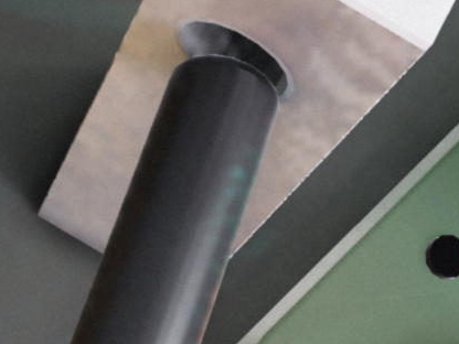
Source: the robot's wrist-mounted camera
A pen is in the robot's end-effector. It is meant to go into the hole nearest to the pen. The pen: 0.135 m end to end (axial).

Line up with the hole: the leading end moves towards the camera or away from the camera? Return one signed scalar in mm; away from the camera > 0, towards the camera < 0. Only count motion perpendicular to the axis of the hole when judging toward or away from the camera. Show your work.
Leading end at (229, 78), hole at (233, 60)
Gap along the axis ≈ 0.9 mm
Pushed straight in, it lands at (233, 71)
Its miss has a component of 9.6 px away from the camera
Scale that way ≈ 4.48 px/mm
Offset = 9.6 / 4.48 = 2.1 mm
Final answer: -2.1

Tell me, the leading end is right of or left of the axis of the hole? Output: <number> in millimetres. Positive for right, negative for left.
0.6

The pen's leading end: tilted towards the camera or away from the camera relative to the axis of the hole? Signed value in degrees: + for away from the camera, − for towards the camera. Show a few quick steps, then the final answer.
If it were straight, the pen would be seen about 65° from end-on
It's seen about 59° from end-on
Its rear end leans 65 - 59 = 6° towards the camera, so its leading end points away from the camera
Final answer: 6

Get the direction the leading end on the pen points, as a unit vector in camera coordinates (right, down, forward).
[0.31, -0.81, 0.50]

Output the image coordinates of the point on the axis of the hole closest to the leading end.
(229, 67)

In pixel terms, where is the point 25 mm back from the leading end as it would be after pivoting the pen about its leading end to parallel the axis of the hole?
(107, 291)
